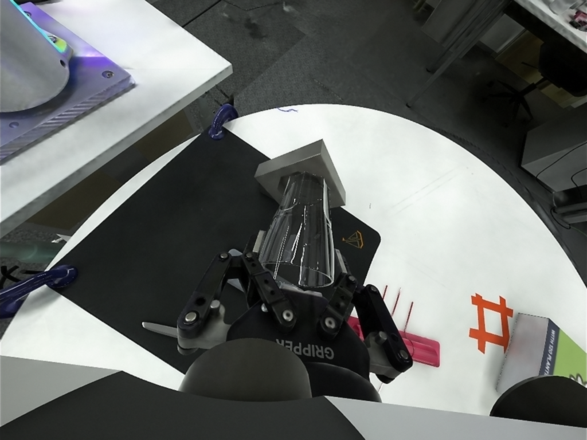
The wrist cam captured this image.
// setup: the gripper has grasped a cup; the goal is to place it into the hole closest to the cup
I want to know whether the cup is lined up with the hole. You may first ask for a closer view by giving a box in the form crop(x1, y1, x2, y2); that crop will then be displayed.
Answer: crop(170, 140, 380, 350)
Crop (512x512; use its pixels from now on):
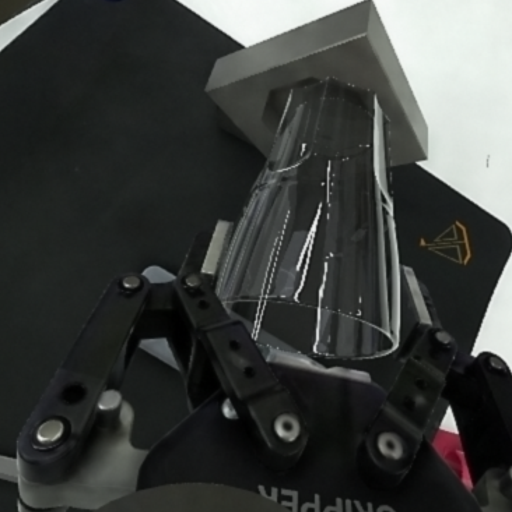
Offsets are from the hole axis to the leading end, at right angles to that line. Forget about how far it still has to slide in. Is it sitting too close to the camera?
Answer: Yes
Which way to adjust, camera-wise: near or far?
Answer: Far.
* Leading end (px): [334, 117]
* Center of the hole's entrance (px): [317, 122]
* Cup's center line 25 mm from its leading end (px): [328, 152]
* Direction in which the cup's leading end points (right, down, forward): [0.17, -0.83, 0.53]
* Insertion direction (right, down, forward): [0.16, -0.84, 0.53]
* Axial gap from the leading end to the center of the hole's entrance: 1 mm
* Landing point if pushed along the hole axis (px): [334, 116]
